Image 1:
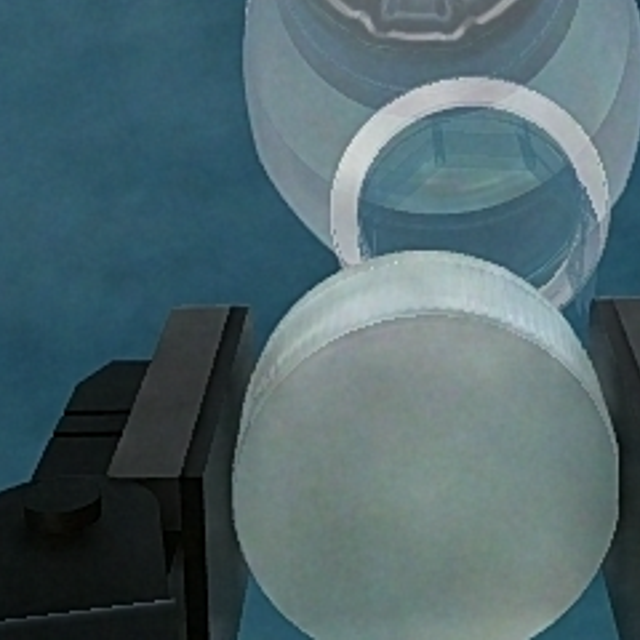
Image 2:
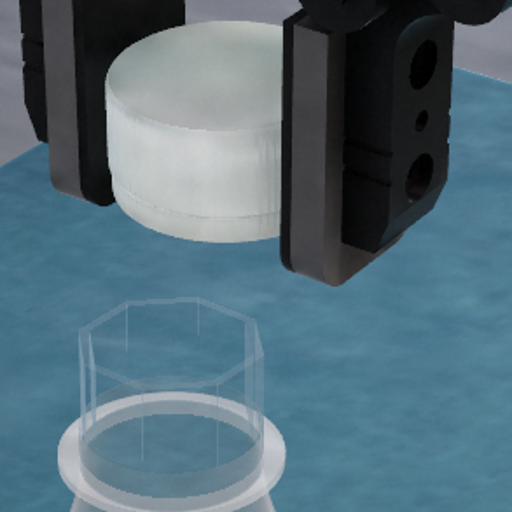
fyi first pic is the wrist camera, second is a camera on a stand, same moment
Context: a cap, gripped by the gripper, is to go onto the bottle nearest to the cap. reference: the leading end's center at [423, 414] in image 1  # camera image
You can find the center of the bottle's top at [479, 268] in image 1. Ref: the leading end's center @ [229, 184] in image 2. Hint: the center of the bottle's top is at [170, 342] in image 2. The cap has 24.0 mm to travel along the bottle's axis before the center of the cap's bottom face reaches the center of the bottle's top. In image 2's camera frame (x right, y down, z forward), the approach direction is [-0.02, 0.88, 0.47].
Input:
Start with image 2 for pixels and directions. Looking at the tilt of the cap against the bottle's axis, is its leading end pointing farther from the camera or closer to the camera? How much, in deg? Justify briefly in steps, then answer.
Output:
Leading end at [229, 184]
10 mm back along its center line: [227, 117]
If it were straight, that would be at [229, 116]
The difference has a component of 1.1 px closer to the camera
At about 3.43 px/mm, that's 1.1 / 3.43 = 0.3 mm
Its back end leans asin(0.3 / 10) = 2° that way, so its leading end points farther from the camera
Answer: Farther, 2°

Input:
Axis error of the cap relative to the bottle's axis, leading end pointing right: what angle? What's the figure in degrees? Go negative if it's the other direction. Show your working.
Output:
Leading end at [229, 184]
10 mm back along its center line: [227, 117]
If it were straight, that would be at [229, 116]
The difference has a component of 1.6 px left
At about 7.71 px/mm, that's 1.6 / 7.71 = 0.2 mm
Its back end leans asin(0.2 / 10) = 1° that way, so its leading end points right
Answer: +1

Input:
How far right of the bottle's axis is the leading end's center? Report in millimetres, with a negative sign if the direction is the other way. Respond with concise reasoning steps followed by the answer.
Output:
Leading end at [229, 184], bottle at [170, 342]
Gap along the axis ≈ 24.0 mm
Pushed straight on, it lands at [229, 342]
Its miss has a component of 58.3 px right
Scale that way ≈ 7.44 px/mm
Offset = 58.3 / 7.44 = 7.8 mm
Answer: +7.8
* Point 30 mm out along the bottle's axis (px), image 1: [499, 393]
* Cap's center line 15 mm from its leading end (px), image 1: [427, 488]
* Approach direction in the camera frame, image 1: [-0.09, -0.26, 0.96]
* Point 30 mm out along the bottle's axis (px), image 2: [168, 143]
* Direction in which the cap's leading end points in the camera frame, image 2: [0.00, 0.86, 0.50]
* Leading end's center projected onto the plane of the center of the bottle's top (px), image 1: [417, 311]

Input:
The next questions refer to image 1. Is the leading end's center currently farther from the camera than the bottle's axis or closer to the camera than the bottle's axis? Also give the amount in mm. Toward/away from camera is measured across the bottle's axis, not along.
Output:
Farther, 3.9 mm

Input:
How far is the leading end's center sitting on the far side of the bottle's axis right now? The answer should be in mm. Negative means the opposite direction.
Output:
+3.9
